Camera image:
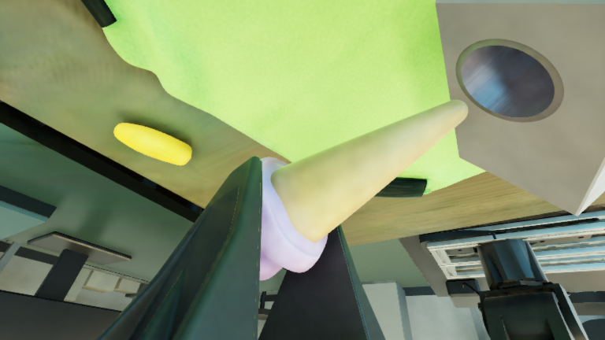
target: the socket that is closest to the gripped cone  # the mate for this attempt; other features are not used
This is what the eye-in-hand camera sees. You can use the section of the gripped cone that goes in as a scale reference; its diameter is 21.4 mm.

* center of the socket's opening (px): (501, 84)
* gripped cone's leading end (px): (466, 104)
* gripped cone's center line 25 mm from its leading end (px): (379, 155)
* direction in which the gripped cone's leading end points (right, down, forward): [0.77, -0.50, -0.40]
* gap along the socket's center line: 10.1 mm
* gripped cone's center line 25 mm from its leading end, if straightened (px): (394, 171)
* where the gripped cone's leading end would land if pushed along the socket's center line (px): (495, 78)
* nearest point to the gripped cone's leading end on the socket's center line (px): (472, 111)
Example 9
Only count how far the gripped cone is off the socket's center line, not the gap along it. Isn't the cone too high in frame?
Yes
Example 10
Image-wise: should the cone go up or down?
Down
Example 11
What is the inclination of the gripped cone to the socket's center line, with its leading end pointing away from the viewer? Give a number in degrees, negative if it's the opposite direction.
-21
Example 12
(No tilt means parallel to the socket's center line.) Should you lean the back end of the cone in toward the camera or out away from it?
toward
